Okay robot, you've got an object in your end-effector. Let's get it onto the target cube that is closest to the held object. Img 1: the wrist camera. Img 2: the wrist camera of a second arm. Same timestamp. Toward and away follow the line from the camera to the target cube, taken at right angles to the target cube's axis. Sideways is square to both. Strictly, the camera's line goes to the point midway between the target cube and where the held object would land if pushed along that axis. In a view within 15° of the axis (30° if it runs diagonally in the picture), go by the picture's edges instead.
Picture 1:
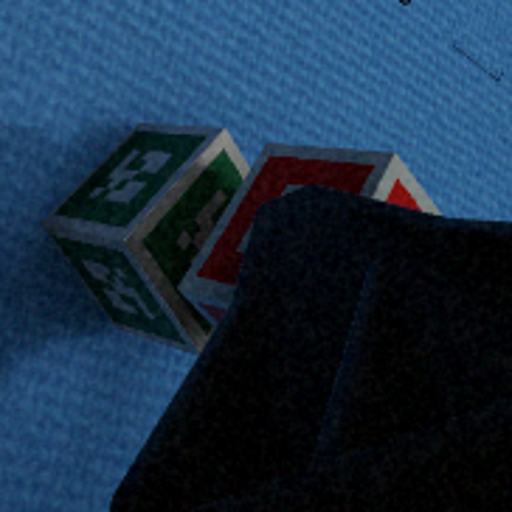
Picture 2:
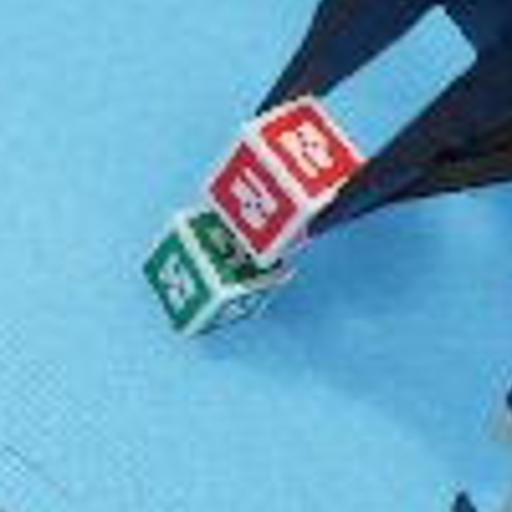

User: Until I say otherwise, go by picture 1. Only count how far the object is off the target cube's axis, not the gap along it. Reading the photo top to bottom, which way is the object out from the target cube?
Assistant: Toward the bottom
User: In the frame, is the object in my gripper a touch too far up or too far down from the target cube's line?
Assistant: down
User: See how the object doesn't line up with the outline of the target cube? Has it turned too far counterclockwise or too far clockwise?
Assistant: counterclockwise
